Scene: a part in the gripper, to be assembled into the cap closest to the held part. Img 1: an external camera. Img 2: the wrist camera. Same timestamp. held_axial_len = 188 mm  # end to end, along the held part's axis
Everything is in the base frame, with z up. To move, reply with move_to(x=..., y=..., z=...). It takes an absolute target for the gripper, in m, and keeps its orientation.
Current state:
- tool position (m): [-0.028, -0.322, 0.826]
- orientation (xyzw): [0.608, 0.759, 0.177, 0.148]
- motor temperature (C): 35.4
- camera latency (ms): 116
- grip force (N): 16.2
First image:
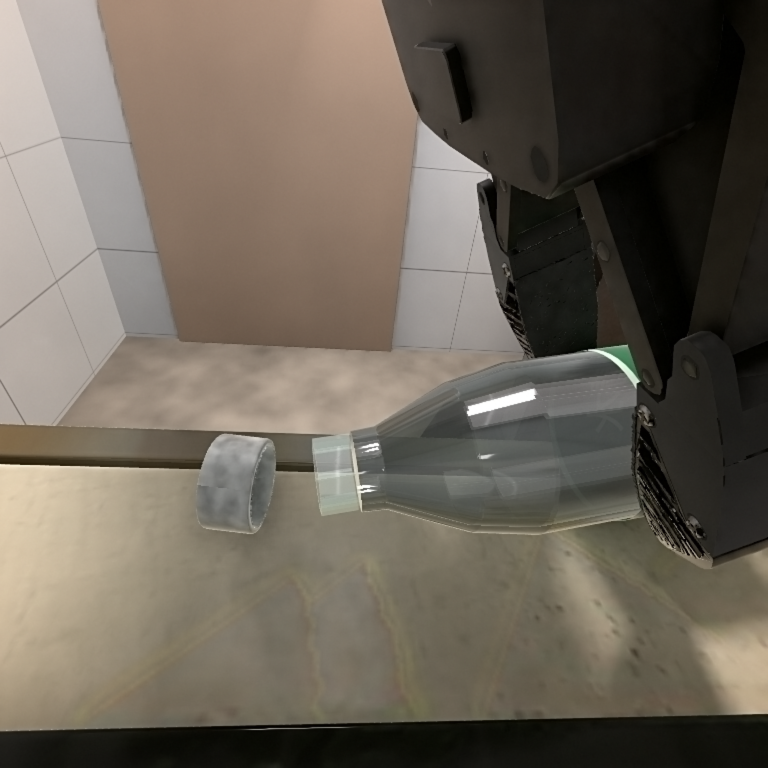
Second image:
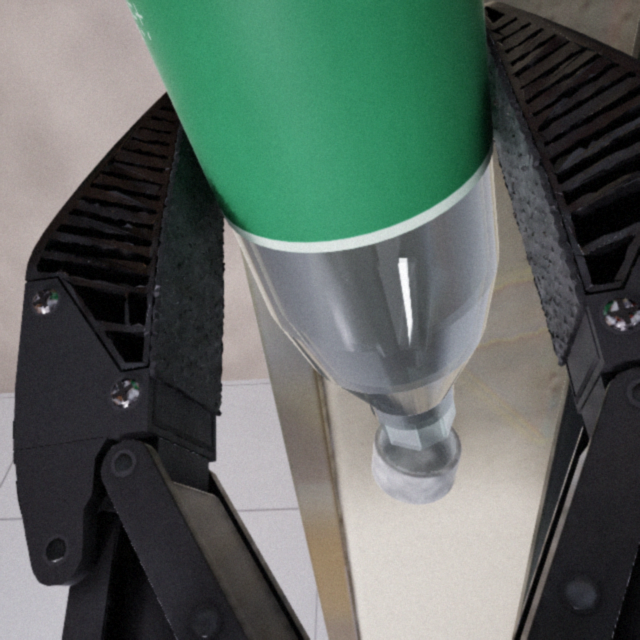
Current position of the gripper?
[-0.028, -0.322, 0.826]
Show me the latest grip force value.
16.2 N
